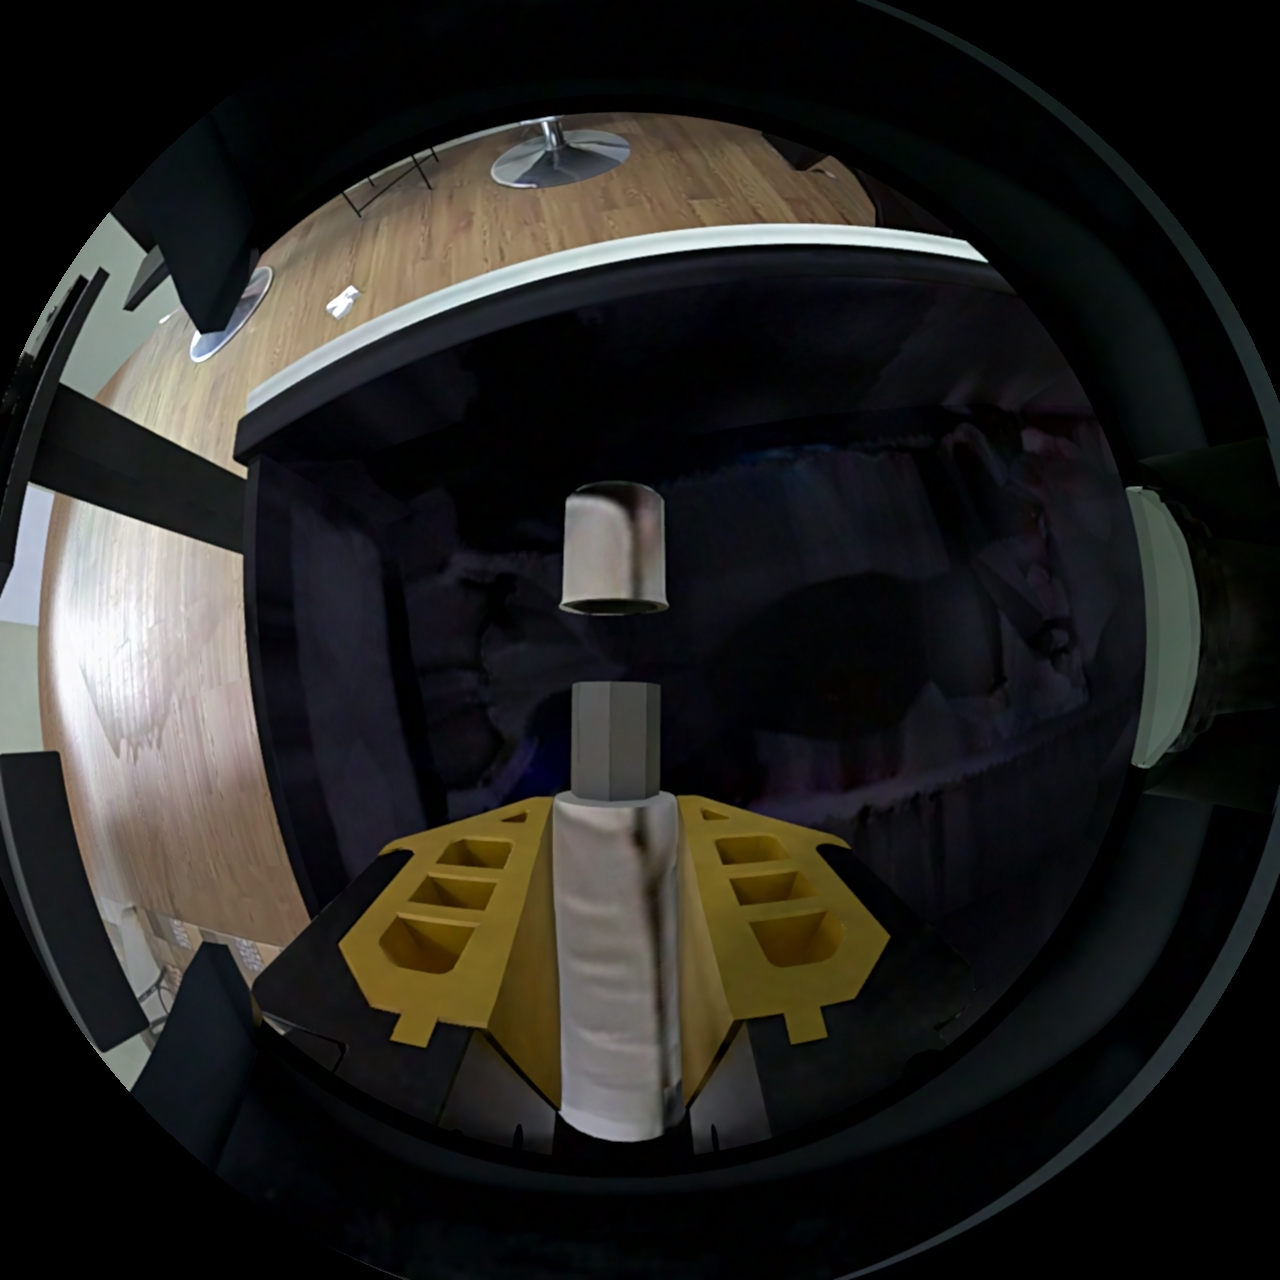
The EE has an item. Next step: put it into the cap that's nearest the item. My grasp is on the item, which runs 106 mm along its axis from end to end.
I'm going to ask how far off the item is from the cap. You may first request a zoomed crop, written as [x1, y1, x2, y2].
[260, 480, 840, 1060]
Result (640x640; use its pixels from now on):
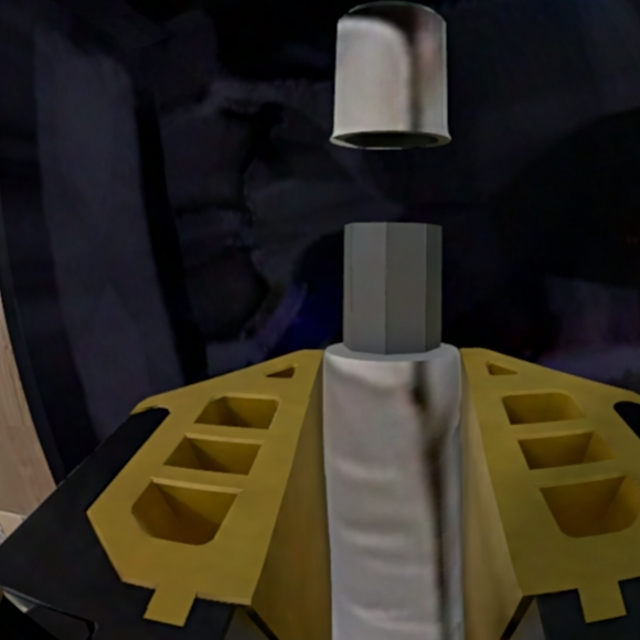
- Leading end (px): (392, 225)
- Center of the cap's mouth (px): (391, 140)
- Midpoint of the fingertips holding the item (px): (393, 365)
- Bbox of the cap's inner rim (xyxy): [342, 132, 438, 147]
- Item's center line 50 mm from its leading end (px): (394, 489)
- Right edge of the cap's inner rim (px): (439, 140)
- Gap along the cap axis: 16.3 mm
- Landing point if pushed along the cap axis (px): (392, 134)
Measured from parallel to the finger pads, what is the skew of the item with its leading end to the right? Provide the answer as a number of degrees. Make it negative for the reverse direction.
0
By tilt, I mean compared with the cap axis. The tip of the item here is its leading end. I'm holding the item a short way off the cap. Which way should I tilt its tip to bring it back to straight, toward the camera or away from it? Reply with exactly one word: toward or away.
toward
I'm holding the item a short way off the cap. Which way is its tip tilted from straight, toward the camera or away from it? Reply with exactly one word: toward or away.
away
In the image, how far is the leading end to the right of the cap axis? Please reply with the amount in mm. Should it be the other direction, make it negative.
0.3
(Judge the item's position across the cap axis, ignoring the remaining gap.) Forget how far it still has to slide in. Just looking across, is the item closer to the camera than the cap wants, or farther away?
closer
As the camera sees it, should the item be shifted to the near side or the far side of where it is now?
the far side
